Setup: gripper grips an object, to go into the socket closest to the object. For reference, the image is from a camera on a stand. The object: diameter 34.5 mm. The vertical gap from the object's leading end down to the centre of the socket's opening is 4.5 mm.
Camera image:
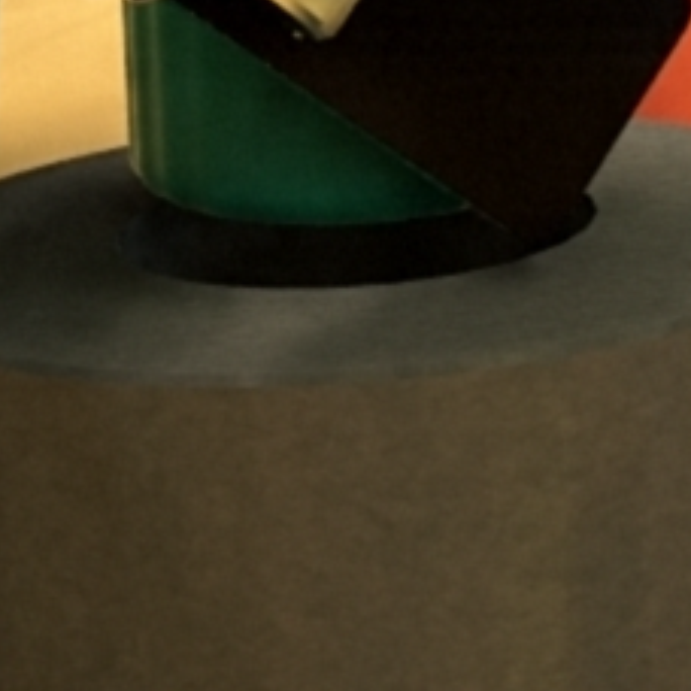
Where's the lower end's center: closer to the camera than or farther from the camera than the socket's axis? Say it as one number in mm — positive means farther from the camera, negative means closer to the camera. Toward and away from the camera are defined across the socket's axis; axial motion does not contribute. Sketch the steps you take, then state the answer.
Lower end at (355, 162), socket at (355, 221)
Gap along the axis ≈ 4.5 mm
Pushed straight in, it lands at (360, 219)
Its miss has a component of 1.1 px farther from the camera
Scale that way ≈ 3.24 px/mm
Offset = 1.1 / 3.24 = 0.3 mm
Answer: 0.3
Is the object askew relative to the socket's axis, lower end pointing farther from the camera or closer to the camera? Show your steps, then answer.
Lower end at (355, 162)
10 mm back along its center line: (348, 36)
If it were straight, that would be at (346, 35)
The difference has a component of 1.4 px closer to the camera
At about 2.45 px/mm, that's 1.4 / 2.45 = 0.6 mm
Its tail end leans asin(0.6 / 10) = 3° that way, so its lower end points farther from the camera
Answer: farther
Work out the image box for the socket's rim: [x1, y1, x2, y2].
[114, 162, 598, 289]
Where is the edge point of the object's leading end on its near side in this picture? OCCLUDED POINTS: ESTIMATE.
(360, 231)
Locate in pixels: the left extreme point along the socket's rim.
(114, 238)
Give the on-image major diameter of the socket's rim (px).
485
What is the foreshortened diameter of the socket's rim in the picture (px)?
122
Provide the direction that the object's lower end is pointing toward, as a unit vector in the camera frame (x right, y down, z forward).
[0.05, 0.98, 0.19]
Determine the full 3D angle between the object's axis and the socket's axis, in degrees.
3
